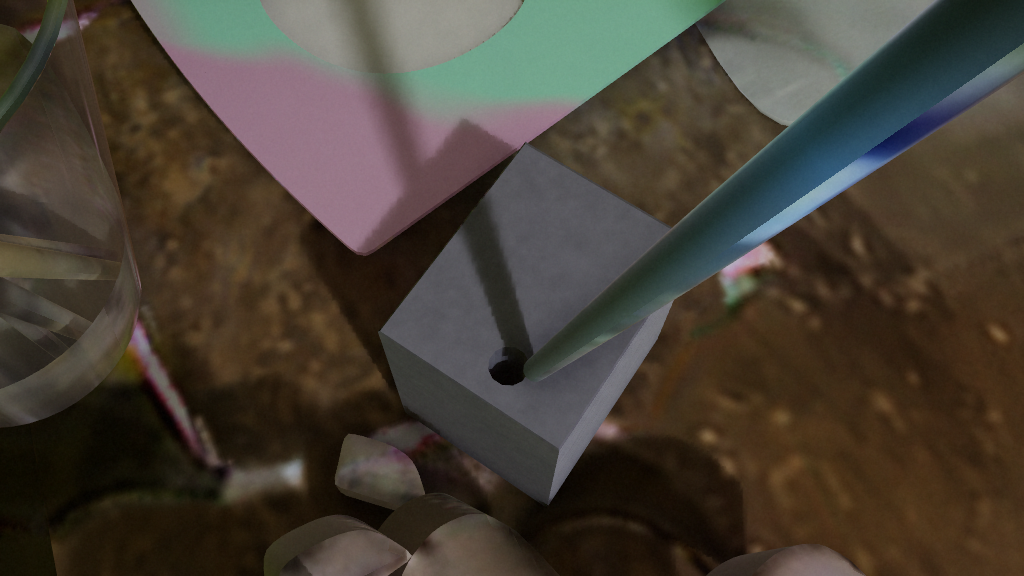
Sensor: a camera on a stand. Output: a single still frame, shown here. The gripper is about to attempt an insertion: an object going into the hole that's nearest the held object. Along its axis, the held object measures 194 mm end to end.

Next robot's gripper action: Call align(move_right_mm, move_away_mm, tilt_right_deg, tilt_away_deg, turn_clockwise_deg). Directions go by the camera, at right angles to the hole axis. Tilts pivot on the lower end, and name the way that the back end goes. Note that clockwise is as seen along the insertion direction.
align(-3.9, 1.6, -17, 3, 0)
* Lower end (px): (534,370)
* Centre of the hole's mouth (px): (508,366)
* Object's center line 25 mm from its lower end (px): (598,324)
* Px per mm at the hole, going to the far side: 6.3
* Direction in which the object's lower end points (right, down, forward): [-0.29, 0.30, 0.91]
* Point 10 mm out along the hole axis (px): (509,343)
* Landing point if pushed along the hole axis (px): (533,377)
